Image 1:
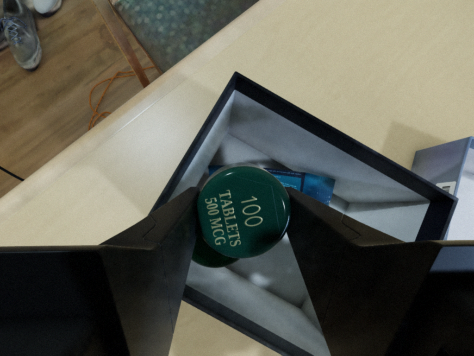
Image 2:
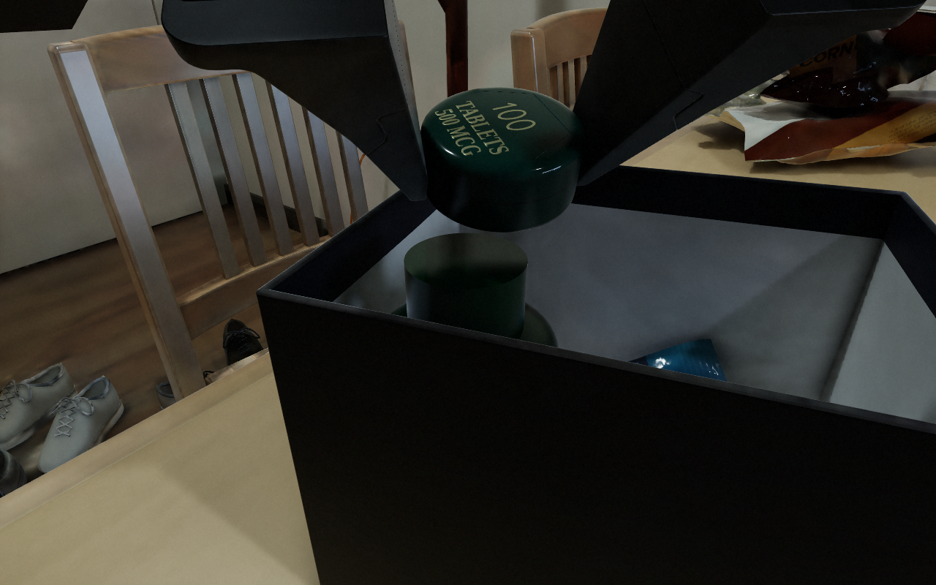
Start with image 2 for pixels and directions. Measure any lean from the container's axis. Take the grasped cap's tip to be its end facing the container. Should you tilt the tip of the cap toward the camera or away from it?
toward
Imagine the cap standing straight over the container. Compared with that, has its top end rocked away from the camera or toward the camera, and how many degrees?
Toward the camera, 17 degrees.
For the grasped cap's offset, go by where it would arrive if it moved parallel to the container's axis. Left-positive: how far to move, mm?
8.3 mm
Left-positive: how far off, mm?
-8.3 mm
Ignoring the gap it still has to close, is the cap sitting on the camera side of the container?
No
